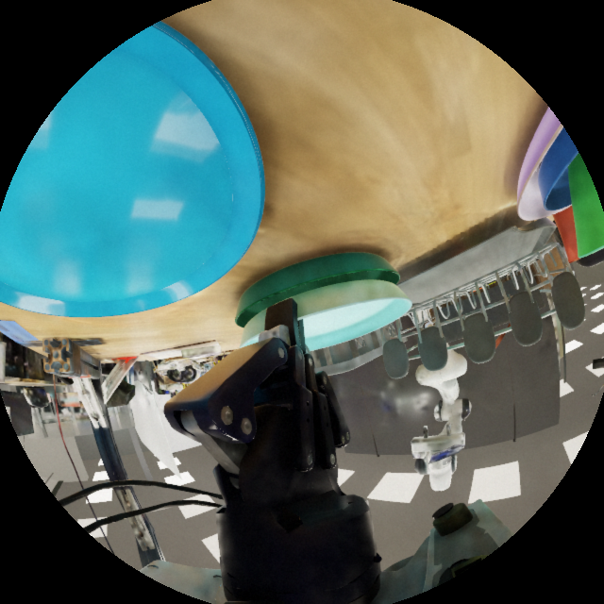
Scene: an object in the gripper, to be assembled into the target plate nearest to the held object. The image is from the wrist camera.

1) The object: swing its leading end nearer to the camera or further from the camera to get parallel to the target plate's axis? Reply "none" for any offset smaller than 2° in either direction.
nearer
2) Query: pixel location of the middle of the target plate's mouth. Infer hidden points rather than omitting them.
(319, 306)
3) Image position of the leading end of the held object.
(322, 316)
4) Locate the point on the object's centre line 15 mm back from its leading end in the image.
(326, 329)
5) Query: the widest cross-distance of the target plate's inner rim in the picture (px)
167
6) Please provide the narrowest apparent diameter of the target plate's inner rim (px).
37
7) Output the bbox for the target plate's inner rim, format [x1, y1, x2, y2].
[237, 270, 397, 328]
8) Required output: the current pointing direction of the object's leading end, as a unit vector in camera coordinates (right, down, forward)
[-0.23, -0.91, 0.35]
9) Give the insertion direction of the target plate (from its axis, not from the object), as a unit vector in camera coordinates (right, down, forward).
[-0.25, -0.94, 0.24]
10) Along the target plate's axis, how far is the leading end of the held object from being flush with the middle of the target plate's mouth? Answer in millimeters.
12.3 mm
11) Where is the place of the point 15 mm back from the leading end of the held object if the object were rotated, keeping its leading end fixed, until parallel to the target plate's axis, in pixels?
(326, 329)
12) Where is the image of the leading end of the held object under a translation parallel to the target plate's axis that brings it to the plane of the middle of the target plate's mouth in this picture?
(319, 305)
